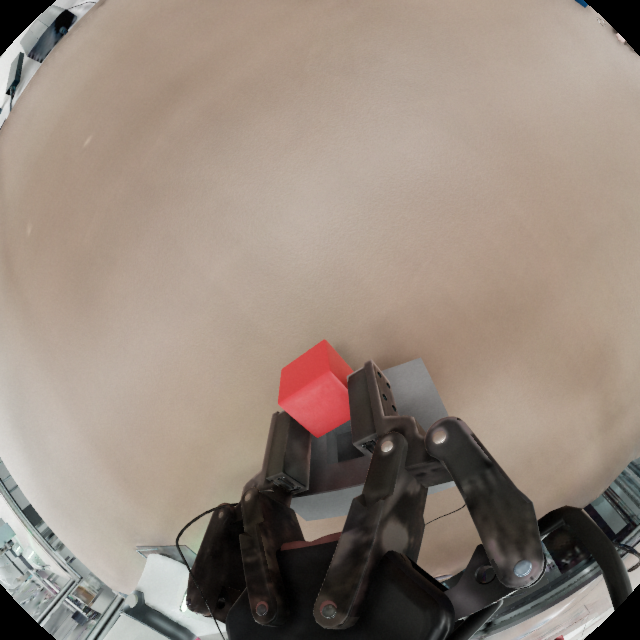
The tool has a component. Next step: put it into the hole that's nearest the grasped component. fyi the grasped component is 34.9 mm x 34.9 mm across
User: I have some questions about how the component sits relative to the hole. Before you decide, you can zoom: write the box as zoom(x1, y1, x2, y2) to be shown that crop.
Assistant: zoom(270, 330, 420, 480)
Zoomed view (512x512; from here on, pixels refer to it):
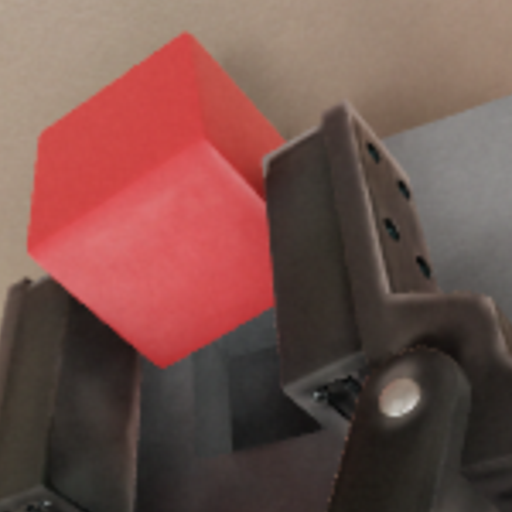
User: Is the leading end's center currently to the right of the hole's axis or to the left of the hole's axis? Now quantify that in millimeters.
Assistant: 2.6 mm left
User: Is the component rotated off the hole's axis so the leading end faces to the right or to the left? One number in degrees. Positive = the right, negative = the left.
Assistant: 15
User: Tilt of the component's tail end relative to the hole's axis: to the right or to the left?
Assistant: Left
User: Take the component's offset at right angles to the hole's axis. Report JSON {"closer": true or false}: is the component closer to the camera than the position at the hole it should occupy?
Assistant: {"closer": false}
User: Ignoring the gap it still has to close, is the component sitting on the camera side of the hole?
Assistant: No
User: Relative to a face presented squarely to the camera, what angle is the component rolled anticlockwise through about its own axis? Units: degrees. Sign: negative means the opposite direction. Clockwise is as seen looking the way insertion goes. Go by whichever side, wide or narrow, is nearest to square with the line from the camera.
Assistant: -22
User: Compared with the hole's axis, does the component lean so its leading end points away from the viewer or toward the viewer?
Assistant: Toward
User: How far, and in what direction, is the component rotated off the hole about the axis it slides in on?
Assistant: 5 degrees counterclockwise
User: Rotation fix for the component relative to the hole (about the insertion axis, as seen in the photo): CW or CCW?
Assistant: CW
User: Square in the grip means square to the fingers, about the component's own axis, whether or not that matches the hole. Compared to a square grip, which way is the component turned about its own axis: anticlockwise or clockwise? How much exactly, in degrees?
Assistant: 6° anticlockwise
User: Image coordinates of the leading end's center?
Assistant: (233, 259)
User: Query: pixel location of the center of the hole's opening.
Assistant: (294, 346)
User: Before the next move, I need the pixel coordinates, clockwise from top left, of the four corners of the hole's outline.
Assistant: (190, 296), (381, 240), (420, 403), (195, 460)
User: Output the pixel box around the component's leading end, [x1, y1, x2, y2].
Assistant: [152, 153, 334, 373]
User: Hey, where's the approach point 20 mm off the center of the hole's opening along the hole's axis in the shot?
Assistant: (259, 274)
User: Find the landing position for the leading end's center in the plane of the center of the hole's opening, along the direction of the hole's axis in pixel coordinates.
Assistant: (251, 293)
